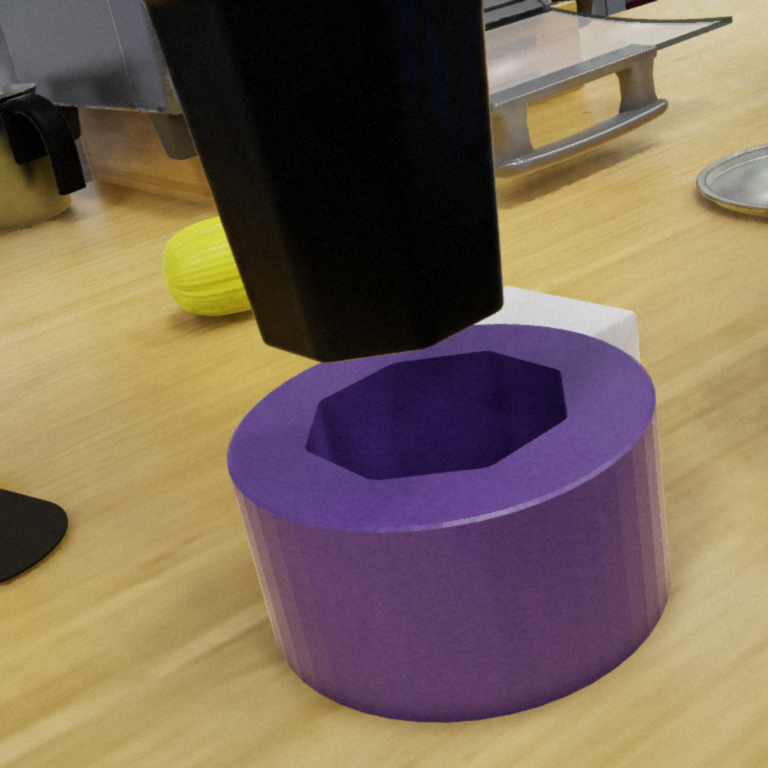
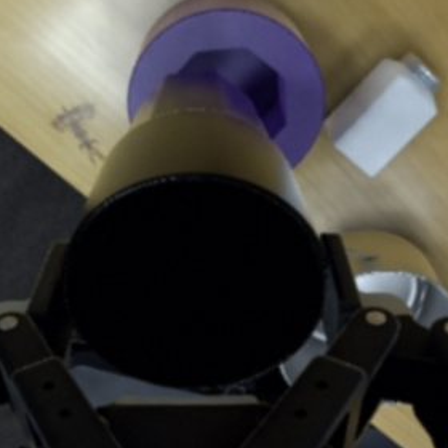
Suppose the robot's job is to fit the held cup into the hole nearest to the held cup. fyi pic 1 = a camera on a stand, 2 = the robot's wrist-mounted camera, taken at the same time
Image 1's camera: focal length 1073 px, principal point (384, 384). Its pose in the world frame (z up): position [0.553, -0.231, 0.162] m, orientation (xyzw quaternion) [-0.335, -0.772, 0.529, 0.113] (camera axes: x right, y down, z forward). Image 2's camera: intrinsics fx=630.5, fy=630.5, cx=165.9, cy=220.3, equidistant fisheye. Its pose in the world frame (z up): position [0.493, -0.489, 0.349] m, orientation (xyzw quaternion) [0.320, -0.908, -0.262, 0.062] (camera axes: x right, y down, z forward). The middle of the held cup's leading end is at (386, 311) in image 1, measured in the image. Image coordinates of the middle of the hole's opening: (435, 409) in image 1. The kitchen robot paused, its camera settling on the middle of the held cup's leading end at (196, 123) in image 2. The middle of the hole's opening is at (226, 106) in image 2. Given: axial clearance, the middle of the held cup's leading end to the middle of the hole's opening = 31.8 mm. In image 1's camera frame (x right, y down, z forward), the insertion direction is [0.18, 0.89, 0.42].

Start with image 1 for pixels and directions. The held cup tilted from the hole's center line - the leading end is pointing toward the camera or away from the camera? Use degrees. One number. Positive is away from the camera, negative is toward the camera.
-1
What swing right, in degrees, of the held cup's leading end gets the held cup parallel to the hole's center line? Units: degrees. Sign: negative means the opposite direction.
-1
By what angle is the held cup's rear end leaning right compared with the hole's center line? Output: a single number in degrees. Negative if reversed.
-1
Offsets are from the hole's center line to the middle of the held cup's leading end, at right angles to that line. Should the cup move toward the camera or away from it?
away
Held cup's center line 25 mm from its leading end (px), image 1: (362, 197)
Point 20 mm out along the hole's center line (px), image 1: (421, 331)
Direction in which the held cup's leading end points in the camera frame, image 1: [0.19, 0.90, 0.40]
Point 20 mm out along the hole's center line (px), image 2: (227, 121)
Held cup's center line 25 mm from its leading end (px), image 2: (196, 145)
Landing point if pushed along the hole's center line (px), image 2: (197, 99)
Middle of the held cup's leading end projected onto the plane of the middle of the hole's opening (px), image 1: (411, 441)
